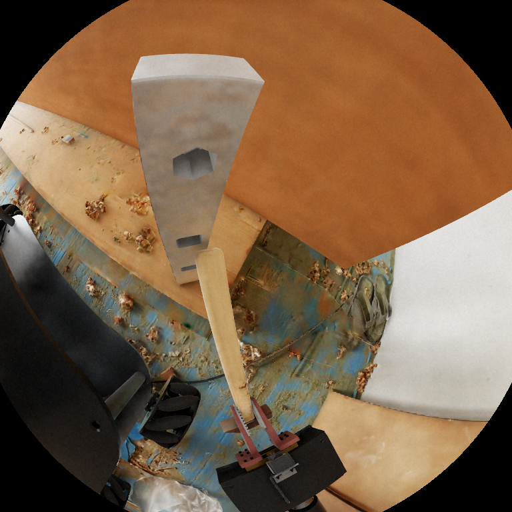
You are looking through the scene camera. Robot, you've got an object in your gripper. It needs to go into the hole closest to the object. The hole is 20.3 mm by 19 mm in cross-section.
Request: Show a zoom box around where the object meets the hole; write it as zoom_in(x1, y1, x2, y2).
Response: zoom_in(140, 200, 270, 330)
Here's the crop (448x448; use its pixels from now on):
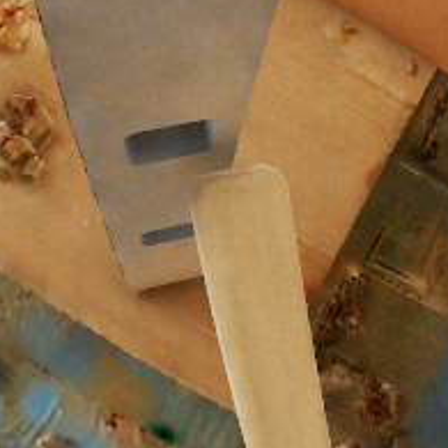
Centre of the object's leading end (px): (233, 173)
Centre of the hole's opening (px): (171, 143)
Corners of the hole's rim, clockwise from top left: (122, 135), (221, 116), (214, 150), (127, 167)
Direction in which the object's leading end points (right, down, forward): [-0.11, -0.96, -0.24]
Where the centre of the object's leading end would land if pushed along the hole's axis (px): (223, 133)
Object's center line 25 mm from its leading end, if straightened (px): (263, 287)
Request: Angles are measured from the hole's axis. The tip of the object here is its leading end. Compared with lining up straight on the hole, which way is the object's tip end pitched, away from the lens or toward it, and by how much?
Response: Toward the lens, 27.6°
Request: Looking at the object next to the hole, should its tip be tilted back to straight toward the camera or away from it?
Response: Its tip should be tilted back away from the camera.
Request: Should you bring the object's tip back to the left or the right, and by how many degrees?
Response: The left, 3.5°
